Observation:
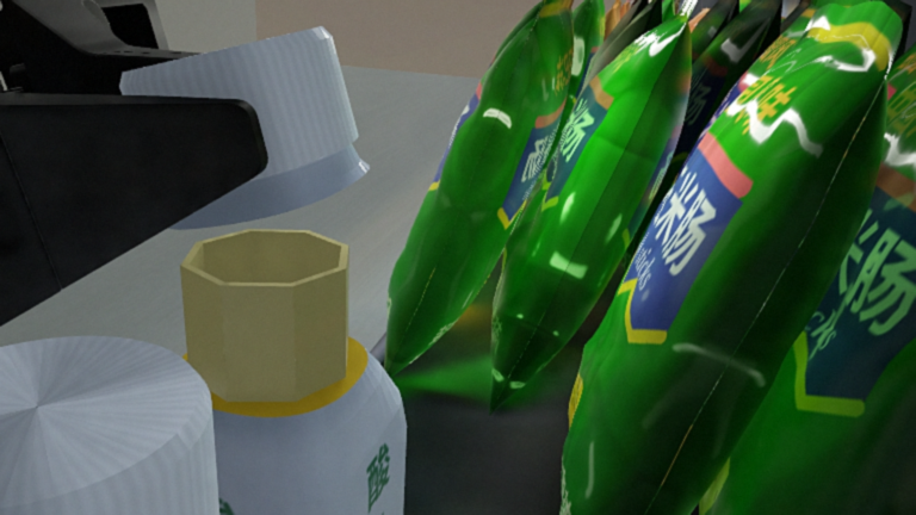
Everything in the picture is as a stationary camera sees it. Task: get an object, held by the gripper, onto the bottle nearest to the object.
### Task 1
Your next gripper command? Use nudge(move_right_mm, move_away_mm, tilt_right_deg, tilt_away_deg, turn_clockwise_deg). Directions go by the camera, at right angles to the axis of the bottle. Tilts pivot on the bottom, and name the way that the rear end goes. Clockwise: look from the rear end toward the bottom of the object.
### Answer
nudge(-0.7, -2.6, 15, -5, 0)
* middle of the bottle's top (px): (269, 254)
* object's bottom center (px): (270, 193)
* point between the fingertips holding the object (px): (307, 114)
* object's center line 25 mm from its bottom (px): (227, 56)
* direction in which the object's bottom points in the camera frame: [0.21, 0.92, 0.33]
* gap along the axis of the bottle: 1.1 cm
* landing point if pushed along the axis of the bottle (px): (272, 249)
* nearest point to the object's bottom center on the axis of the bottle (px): (266, 197)
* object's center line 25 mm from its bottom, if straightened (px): (265, 53)
